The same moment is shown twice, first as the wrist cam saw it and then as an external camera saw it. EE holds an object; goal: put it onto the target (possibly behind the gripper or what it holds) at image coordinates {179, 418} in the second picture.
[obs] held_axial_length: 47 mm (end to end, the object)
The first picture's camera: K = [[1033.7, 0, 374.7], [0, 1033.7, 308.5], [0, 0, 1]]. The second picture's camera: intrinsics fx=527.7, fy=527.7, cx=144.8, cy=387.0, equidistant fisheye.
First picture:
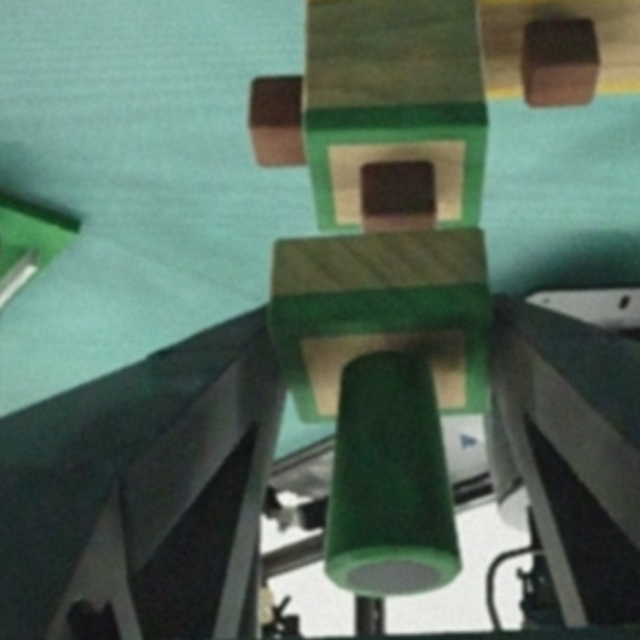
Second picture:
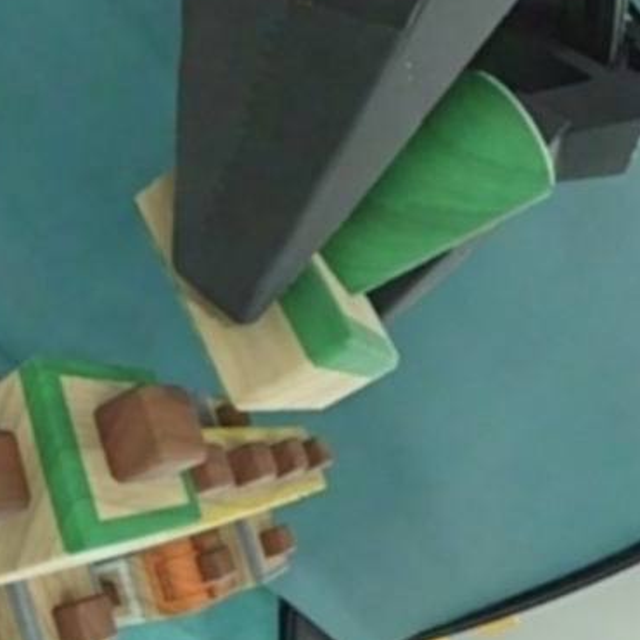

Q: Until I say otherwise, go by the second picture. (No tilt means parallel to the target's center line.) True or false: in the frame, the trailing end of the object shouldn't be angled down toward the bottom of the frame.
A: False
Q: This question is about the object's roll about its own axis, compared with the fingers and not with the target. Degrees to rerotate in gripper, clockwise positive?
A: +2°
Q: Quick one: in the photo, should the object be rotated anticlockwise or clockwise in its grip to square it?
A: It should be rotated clockwise in its grip.
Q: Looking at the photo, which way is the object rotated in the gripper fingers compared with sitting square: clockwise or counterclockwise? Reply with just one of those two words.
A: counterclockwise
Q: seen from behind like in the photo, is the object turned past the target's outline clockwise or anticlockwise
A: anticlockwise
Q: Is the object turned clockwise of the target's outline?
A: No.
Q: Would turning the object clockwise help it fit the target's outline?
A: Yes.
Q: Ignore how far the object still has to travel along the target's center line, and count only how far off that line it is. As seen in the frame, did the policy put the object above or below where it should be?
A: Above
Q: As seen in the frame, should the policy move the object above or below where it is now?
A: Below
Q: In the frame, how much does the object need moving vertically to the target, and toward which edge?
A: 9.7 mm, toward the bottom edge
